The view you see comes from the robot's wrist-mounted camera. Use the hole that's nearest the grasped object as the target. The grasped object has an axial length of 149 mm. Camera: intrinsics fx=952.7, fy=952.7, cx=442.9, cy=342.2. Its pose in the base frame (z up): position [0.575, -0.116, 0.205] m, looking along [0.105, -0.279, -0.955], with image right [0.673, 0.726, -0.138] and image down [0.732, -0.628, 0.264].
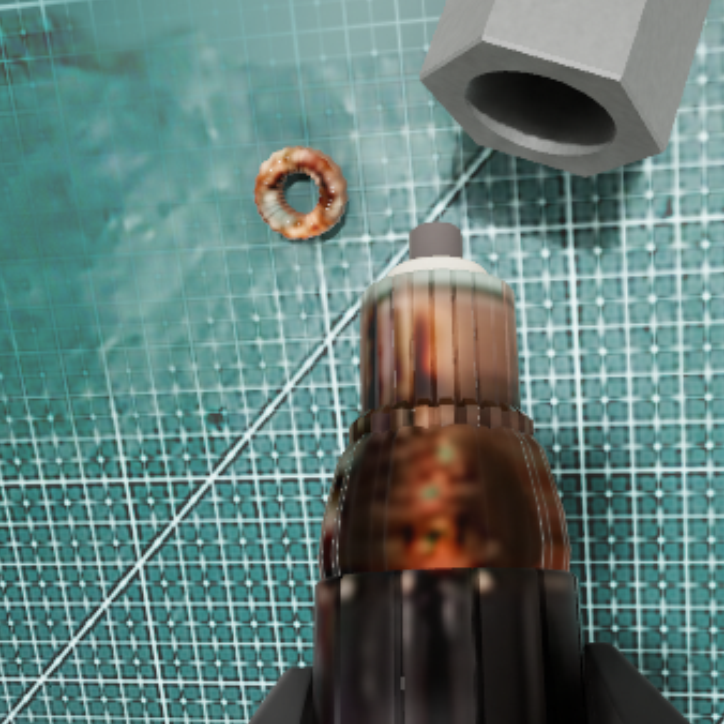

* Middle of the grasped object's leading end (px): [435, 231]
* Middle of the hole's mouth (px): [539, 116]
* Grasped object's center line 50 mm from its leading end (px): [448, 642]
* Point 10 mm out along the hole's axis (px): [516, 184]
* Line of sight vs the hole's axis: 64°
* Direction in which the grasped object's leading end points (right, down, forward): [-0.03, -0.95, 0.31]
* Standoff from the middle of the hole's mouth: 19 mm
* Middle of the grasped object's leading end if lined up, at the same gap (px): [495, 249]
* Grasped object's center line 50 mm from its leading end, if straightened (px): [299, 618]
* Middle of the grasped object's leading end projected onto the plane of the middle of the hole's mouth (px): [481, 99]
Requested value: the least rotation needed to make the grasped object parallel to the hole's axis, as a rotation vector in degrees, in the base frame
[10, -5, -18]
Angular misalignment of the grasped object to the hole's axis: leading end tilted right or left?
Left
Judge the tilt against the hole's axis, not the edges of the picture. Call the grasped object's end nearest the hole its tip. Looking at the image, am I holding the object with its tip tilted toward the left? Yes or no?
Yes
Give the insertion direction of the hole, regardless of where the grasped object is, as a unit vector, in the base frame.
[-0.45, 0.75, -0.48]
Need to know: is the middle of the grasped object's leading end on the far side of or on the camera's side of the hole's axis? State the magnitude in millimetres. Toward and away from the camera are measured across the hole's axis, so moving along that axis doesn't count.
Far side, 1 mm
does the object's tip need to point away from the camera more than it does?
no
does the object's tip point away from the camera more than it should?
yes
